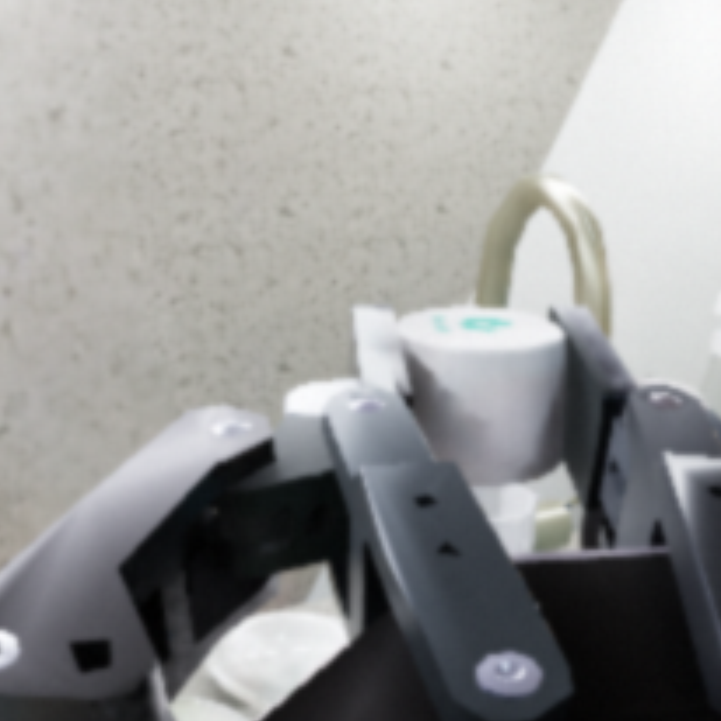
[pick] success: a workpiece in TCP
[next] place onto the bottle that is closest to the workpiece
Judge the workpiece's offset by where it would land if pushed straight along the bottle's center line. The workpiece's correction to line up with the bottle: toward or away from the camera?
Away

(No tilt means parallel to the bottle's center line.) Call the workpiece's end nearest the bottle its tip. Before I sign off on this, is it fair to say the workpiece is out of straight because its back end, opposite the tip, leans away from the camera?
No
